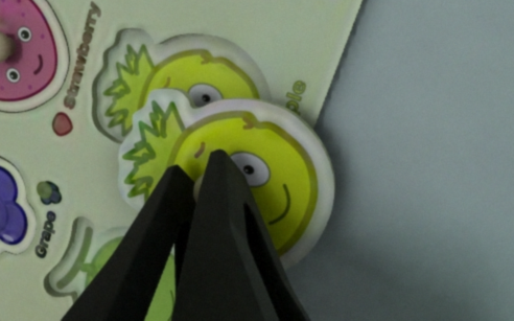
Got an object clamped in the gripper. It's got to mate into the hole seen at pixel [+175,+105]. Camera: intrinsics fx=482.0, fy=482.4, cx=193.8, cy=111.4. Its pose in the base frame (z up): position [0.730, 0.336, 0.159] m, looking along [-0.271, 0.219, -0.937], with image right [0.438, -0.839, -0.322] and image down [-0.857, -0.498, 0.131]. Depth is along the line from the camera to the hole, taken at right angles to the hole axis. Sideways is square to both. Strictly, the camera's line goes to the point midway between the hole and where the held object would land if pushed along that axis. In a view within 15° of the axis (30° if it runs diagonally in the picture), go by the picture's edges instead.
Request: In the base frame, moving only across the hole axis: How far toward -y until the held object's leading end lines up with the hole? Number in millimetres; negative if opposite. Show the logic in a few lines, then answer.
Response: Move toward the bottom of the picture ≈ -26.5 mm, along [-0.51, -0.86, 0.00]
Move further from the camera ≈ 8.6 mm, along [-0.86, 0.51, 0.00]
y: -26.5 × -0.86 + 8.6 × 0.51 = 27.2 mm
Answer: -27.2
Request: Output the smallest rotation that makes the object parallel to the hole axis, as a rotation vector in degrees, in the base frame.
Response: [0, 0, 0]
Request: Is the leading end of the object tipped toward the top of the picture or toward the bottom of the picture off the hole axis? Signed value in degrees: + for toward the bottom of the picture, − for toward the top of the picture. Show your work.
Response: Leading end at (221, 176)
10 mm back along its center line: (211, 186)
If it were straight, that would be at (211, 186)
The difference has a component of 0.1 px toward the bottom of the picture
At about 3.65 px/mm, that's 0.1 / 3.65 = 0.0 mm
Its rear end leans asin(0.0 / 10) = 0° that way
Answer: 0
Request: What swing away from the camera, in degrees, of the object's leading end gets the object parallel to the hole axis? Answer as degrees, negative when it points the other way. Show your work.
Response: Leading end at (221, 176)
10 mm back along its center line: (211, 186)
If it were straight, that would be at (211, 186)
The difference has a component of 0.2 px further from the camera
At about 3.35 px/mm, that's 0.2 / 3.35 = 0.1 mm
Its rear end leans asin(0.1 / 10) = 1° that way, so its leading end points nearer to the camera
Answer: 1
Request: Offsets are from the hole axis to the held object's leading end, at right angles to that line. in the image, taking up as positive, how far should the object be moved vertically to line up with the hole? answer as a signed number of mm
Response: +26.5 mm
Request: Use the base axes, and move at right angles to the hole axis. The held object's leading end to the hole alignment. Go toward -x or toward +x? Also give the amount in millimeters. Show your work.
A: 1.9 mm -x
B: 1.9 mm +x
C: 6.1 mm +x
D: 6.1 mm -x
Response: Move toward the bottom of the picture ≈ -26.5 mm, along [-0.51, -0.86, 0.00]
Move further from the camera ≈ 8.6 mm, along [-0.86, 0.51, 0.00]
x: -26.5 × -0.51 + 8.6 × -0.86 = 6.1 mm
Answer: C
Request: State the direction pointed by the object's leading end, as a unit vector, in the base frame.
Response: [0.01, 0.00, -1.00]
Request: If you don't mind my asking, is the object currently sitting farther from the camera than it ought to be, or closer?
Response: closer
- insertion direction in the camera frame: [0.32, -0.13, 0.94]
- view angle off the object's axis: 22 degrees
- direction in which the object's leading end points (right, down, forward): [0.33, -0.14, 0.94]
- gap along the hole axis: 18.7 mm
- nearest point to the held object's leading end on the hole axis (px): (153, 113)
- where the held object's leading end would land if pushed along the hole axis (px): (236, 162)
